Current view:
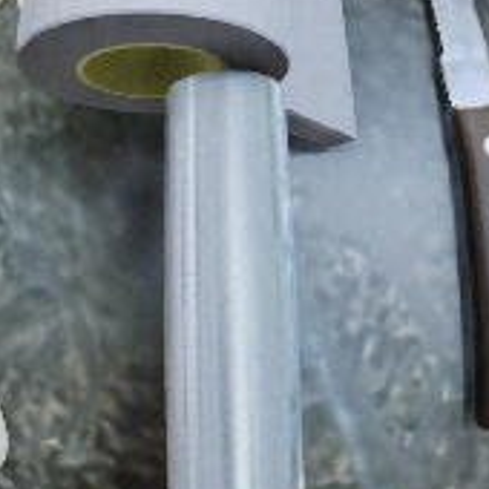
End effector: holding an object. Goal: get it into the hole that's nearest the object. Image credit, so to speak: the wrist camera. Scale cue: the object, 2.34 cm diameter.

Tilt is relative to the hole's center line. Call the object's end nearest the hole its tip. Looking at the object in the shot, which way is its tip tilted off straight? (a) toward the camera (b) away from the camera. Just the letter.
b
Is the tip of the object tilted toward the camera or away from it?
away
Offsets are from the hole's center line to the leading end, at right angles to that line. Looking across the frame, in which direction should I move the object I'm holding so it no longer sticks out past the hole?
To the left.
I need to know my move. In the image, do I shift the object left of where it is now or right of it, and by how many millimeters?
Left of it, 14.6 mm
